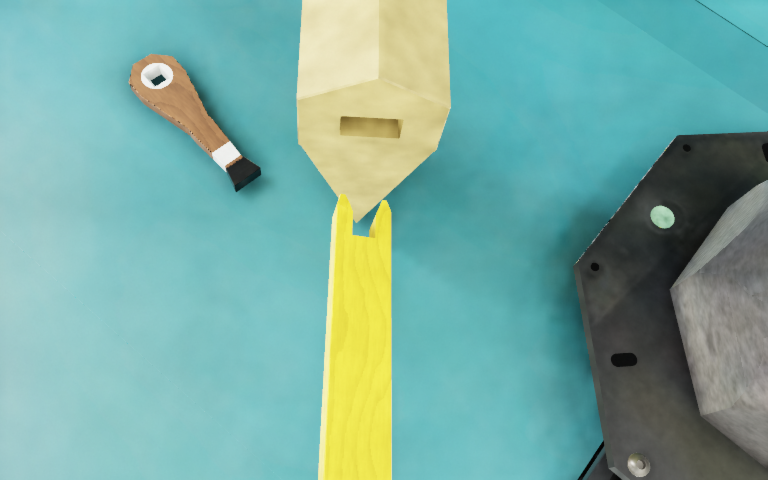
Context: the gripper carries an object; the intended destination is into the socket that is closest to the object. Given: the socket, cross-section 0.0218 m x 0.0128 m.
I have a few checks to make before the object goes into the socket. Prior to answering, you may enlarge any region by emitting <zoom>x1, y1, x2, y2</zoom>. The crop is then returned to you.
<zoom>210, 0, 640, 430</zoom>
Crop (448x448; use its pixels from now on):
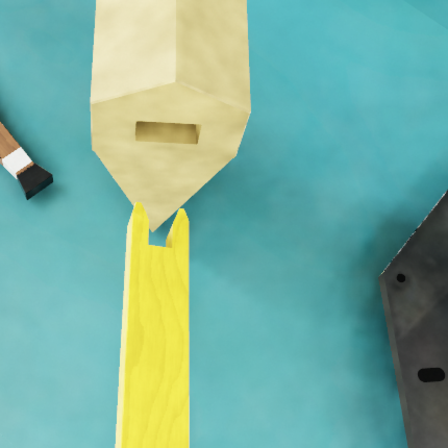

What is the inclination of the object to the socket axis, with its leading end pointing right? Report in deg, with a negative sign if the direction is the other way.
0

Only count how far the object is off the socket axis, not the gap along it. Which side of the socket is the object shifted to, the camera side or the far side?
The camera side, 2.3 mm.

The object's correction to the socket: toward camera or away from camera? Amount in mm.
Away from camera, 2.3 mm.

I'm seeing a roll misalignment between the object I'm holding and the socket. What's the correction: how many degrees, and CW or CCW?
8° CCW

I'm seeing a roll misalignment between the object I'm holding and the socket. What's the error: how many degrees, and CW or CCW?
8° CW

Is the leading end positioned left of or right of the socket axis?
left

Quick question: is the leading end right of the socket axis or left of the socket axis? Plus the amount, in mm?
2.7 mm left

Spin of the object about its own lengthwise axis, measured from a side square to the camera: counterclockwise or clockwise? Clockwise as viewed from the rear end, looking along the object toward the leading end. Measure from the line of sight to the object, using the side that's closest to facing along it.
clockwise

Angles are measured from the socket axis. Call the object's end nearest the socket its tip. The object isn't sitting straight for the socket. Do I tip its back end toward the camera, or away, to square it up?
Away
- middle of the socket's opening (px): [167, 132]
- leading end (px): [158, 210]
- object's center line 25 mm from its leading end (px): [156, 278]
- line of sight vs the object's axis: 54 degrees
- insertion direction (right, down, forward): [0.00, -0.92, 0.38]
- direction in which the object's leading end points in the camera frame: [0.00, -0.84, 0.55]
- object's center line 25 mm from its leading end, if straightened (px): [156, 284]
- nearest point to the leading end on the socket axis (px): [166, 214]
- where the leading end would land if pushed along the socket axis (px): [159, 129]
